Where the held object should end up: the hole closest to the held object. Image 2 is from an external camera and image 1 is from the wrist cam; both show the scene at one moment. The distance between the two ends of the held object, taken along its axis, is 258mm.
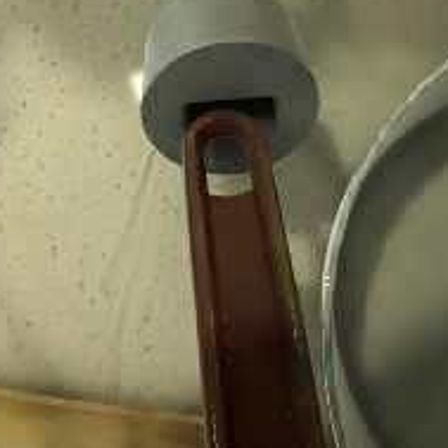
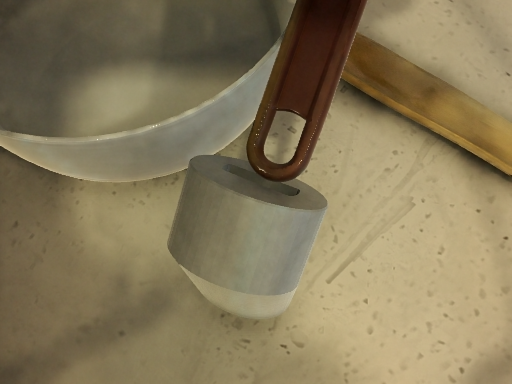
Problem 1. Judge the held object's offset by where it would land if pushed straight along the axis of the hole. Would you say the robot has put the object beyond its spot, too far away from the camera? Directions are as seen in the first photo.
No
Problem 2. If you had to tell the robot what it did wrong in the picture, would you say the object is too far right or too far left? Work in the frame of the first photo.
I'd say it's too far left.
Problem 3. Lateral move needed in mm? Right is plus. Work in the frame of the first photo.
2.9 mm
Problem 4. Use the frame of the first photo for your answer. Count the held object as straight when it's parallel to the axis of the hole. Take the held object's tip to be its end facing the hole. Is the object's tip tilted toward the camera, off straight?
Yes.
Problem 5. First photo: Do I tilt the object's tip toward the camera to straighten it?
No.
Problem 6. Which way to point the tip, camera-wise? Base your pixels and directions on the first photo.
Away from the camera.
